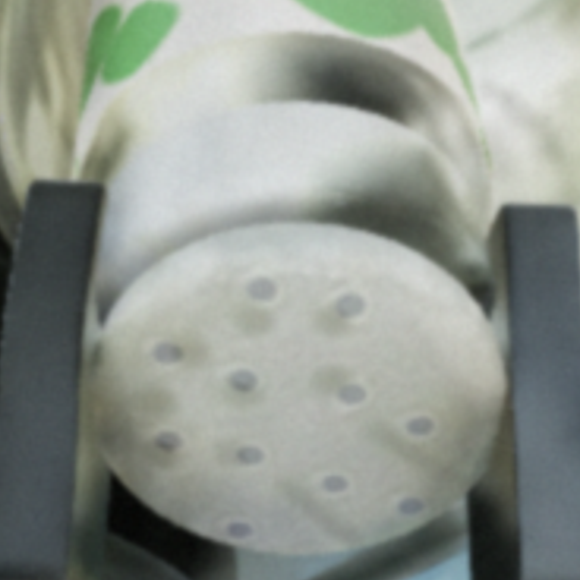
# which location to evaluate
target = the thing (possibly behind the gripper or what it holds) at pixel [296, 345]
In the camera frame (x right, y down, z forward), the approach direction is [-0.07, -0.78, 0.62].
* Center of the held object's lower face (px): (298, 387)
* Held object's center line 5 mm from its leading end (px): (297, 424)
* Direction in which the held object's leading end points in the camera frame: [0.01, -0.64, 0.77]
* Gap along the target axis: 4.9 mm
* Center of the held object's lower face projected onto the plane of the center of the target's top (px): (294, 348)
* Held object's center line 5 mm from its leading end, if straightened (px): (301, 430)
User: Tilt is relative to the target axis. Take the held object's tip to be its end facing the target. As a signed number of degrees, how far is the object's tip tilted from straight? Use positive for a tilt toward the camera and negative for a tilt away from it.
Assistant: -12°
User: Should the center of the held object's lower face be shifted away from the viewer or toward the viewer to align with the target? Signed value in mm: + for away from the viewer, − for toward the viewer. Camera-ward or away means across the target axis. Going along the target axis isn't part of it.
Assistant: -0.4
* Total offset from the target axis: 0.5 mm
